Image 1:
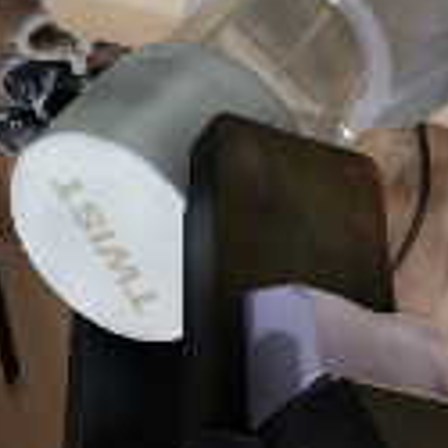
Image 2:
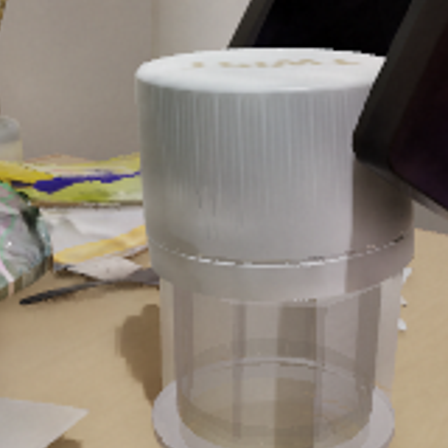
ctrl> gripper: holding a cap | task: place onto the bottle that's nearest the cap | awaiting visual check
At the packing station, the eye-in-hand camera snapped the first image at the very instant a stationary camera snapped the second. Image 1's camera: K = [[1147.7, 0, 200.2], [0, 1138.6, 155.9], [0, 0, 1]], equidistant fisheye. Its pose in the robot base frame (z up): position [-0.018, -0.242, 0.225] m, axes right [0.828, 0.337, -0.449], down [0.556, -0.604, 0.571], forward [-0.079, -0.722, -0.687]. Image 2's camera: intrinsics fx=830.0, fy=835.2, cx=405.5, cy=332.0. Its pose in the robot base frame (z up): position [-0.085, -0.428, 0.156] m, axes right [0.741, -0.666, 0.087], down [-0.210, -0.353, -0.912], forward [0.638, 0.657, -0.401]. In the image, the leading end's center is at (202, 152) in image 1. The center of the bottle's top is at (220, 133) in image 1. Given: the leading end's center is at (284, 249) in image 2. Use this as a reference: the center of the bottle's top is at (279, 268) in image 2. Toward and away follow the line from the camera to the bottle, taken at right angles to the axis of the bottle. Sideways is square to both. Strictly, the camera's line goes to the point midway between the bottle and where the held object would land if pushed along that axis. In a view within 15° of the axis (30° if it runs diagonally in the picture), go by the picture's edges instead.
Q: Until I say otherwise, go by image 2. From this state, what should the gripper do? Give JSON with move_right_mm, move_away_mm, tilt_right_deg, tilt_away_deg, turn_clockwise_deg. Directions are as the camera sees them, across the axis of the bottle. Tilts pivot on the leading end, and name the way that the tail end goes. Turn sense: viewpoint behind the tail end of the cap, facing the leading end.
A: {"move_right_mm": -0.6, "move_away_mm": 1.6, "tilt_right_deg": 5, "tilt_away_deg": 1, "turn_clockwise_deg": 0}
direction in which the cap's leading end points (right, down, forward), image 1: [0.51, -0.50, 0.70]
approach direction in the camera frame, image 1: [0.45, -0.57, 0.69]
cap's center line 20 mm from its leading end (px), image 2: (274, 79)
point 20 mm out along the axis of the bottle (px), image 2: (283, 104)
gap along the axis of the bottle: 3.1 mm
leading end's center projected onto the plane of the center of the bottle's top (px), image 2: (283, 272)
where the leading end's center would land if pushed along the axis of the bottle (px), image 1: (213, 139)
